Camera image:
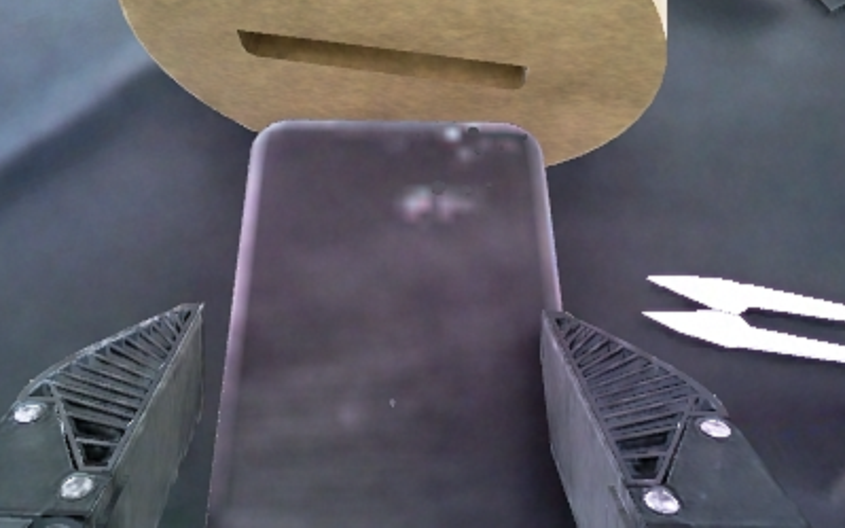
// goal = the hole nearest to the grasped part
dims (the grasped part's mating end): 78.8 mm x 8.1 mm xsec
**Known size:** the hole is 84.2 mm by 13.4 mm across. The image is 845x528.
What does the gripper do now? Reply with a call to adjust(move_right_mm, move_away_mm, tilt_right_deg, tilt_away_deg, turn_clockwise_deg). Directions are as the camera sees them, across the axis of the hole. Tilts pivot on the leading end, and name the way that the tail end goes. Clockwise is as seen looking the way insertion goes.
adjust(-8.4, -2.1, -9, 6, -2)
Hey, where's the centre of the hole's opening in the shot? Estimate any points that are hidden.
(379, 60)
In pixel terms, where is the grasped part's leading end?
(396, 127)
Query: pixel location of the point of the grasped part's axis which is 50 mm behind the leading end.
(396, 300)
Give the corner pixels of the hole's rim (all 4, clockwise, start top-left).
(236, 29), (529, 66), (523, 91), (245, 54)
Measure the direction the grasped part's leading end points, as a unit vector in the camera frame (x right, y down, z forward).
[0.02, -0.83, 0.56]
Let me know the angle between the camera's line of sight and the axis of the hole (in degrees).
58.1°
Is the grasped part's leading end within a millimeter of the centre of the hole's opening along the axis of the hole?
No
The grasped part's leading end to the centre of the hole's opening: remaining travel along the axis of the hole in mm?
19 mm
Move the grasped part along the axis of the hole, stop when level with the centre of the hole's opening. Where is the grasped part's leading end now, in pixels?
(407, 69)
